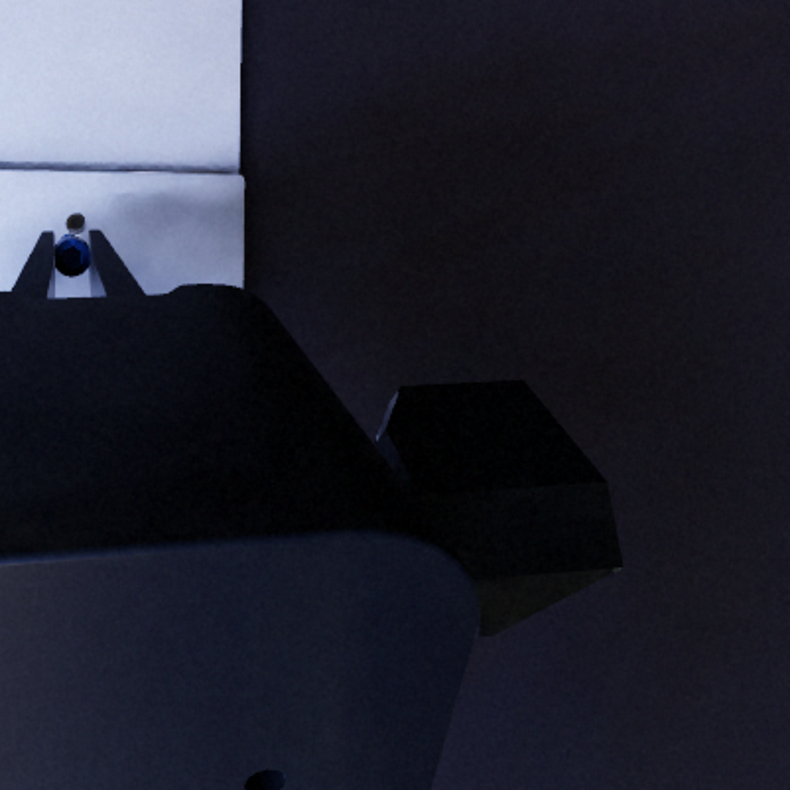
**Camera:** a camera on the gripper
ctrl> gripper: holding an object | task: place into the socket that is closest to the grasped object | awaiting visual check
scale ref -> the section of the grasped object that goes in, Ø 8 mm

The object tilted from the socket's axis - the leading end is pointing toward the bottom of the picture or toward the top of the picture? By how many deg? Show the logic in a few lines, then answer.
Leading end at (69, 243)
20 mm back along its center line: (71, 253)
If it were straight, that would be at (70, 253)
The difference has a component of 0.2 px toward the bottom of the picture
At about 2.92 px/mm, that's 0.2 / 2.92 = 0.1 mm
Its tail end leans asin(0.1 / 20) = 0° that way
Answer: 0°

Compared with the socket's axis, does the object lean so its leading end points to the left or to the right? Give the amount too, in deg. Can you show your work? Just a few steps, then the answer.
Leading end at (69, 243)
20 mm back along its center line: (71, 253)
If it were straight, that would be at (70, 253)
The difference has a component of 0.6 px to the right
At about 2.91 px/mm, that's 0.6 / 2.91 = 0.2 mm
Its tail end leans asin(0.2 / 20) = 1° that way, so its leading end points to the left
Answer: 1° left

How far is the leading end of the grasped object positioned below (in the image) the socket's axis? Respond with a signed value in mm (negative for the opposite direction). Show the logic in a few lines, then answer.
Leading end at (69, 243), socket at (76, 223)
Gap along the axis ≈ 25.7 mm
Pushed straight in, it lands at (67, 234)
Its miss has a component of 10.3 px toward the bottom of the picture
Scale that way ≈ 2.3 px/mm
Offset = 10.3 / 2.3 = 4.5 mm
Answer: 4.5
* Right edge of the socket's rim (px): (86, 223)
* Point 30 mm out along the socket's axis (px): (79, 233)
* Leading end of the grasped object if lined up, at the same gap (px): (79, 231)
